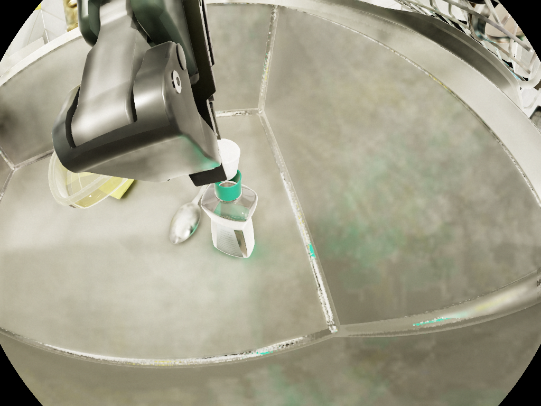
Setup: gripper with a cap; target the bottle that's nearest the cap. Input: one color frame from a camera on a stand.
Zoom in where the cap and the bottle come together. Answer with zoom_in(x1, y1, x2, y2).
zoom_in(160, 120, 260, 220)
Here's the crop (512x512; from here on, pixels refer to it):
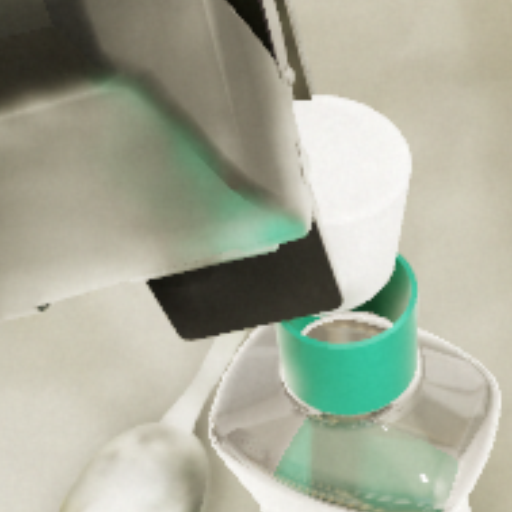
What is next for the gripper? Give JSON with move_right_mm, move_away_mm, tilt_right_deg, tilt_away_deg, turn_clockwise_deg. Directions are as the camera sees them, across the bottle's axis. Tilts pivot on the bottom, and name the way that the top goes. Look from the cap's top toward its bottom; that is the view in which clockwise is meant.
{"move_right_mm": 4.0, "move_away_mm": -4.9, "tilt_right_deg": -7, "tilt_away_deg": 3, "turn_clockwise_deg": 0}
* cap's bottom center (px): [311, 248]
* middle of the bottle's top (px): [343, 290]
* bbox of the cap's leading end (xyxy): [225, 186, 395, 316]
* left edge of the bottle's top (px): [269, 298]
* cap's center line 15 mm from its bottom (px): [318, 170]
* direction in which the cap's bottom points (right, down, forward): [-0.24, 0.53, 0.82]
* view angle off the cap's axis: 41°
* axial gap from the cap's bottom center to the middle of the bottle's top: 3.7 mm
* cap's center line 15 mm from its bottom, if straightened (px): [302, 167]
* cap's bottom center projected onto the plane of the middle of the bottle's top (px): [312, 266]
